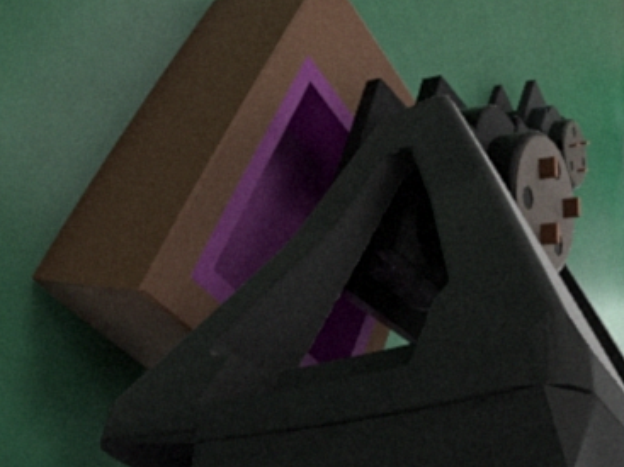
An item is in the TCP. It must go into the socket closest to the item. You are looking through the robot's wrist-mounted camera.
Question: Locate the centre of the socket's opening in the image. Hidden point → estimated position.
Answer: (325, 234)
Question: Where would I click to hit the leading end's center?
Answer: (393, 219)
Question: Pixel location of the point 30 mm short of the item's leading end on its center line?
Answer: (520, 206)
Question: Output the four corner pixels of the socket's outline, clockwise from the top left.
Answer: (310, 80), (406, 207), (341, 381), (212, 269)
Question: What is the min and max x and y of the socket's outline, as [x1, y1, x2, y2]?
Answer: [212, 80, 406, 381]
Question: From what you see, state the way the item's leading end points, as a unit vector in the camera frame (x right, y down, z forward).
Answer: [-0.80, 0.16, 0.57]
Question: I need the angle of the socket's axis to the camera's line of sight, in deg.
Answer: 51°
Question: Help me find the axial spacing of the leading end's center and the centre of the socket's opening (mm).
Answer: 9.4 mm
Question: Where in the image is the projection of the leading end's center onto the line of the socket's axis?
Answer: (362, 233)
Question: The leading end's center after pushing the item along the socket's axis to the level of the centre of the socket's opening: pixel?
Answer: (357, 220)
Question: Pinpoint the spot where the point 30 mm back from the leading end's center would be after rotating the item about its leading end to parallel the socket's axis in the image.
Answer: (524, 211)
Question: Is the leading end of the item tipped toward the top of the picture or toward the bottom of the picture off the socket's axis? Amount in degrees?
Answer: Down, 2°
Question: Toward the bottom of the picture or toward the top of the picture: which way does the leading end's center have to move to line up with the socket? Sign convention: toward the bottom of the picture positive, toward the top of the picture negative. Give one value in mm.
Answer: 2.7
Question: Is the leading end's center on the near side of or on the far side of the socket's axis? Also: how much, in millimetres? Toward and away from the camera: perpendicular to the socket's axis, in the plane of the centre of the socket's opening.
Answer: Far side, 11.4 mm
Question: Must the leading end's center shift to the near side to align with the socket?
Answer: Yes
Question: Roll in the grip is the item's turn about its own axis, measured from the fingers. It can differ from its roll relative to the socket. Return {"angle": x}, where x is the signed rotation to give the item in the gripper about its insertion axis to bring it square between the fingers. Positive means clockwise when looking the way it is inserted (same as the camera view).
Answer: {"angle": 6}
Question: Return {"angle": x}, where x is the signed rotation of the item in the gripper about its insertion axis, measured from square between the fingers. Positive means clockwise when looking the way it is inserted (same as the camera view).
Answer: {"angle": -6}
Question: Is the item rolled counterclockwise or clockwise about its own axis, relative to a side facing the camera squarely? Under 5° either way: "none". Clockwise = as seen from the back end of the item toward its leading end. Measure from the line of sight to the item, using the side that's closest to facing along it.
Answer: Clockwise
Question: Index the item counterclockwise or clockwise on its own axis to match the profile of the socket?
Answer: Clockwise
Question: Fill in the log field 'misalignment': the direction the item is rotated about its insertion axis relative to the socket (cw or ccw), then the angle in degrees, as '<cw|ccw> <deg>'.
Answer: ccw 6
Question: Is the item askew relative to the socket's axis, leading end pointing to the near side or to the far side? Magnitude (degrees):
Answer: Far side, 3°
